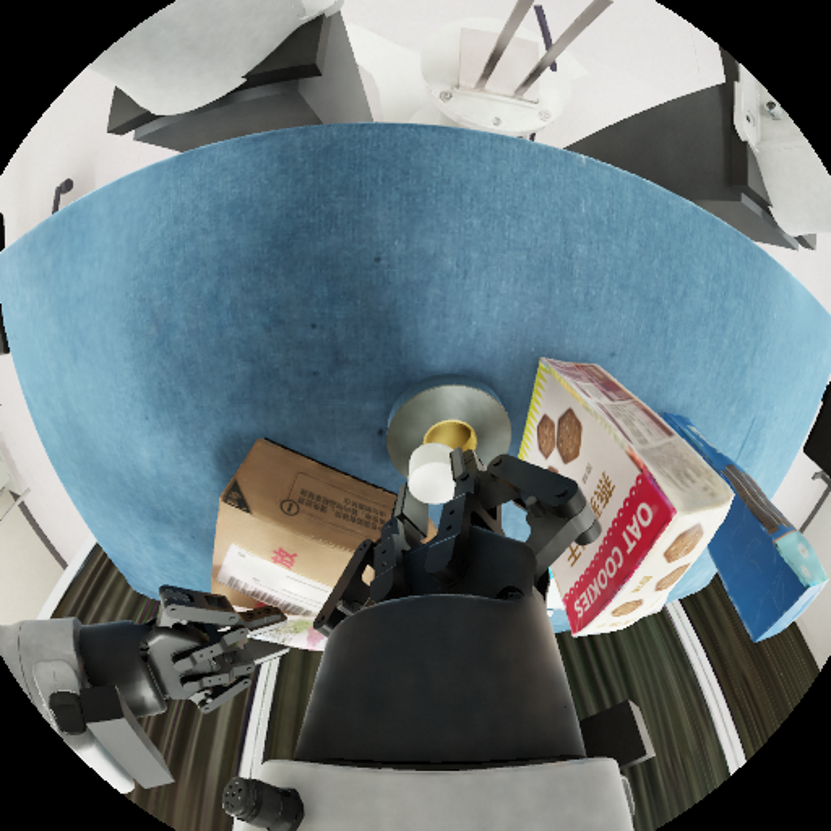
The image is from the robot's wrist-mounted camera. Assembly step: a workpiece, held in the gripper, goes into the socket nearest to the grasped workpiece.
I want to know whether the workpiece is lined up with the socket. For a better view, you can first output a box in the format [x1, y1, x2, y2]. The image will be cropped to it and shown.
[310, 360, 480, 530]
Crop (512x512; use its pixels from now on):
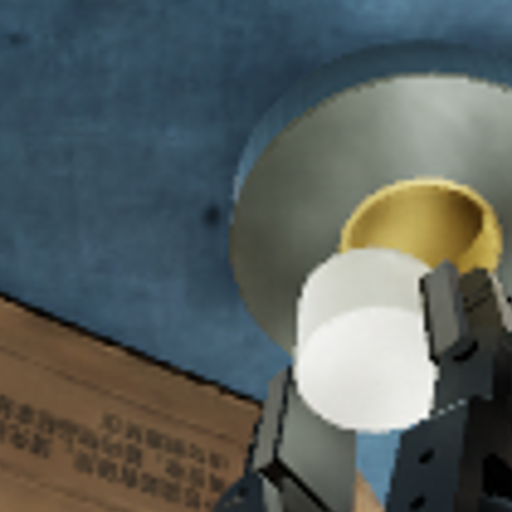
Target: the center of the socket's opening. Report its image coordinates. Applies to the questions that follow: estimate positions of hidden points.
(421, 249)
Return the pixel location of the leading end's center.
(371, 303)
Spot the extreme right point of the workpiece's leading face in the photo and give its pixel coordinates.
(441, 292)
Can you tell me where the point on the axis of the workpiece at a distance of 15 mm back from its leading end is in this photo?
(376, 347)
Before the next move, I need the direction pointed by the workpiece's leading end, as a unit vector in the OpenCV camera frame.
[-0.02, -0.49, 0.87]
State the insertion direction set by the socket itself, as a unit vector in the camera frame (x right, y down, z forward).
[-0.02, -0.48, 0.87]
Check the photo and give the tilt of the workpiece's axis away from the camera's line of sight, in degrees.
38
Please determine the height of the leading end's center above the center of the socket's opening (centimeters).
1.39
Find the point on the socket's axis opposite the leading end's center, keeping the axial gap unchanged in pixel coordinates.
(428, 284)
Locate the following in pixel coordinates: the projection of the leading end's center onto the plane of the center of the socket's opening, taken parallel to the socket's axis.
(366, 267)
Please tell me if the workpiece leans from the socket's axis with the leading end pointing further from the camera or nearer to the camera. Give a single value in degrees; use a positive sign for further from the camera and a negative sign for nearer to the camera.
-1
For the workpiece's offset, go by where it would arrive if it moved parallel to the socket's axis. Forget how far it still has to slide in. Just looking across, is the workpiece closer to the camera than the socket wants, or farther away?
farther away
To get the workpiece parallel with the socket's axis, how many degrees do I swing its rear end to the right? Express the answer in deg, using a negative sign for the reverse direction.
0
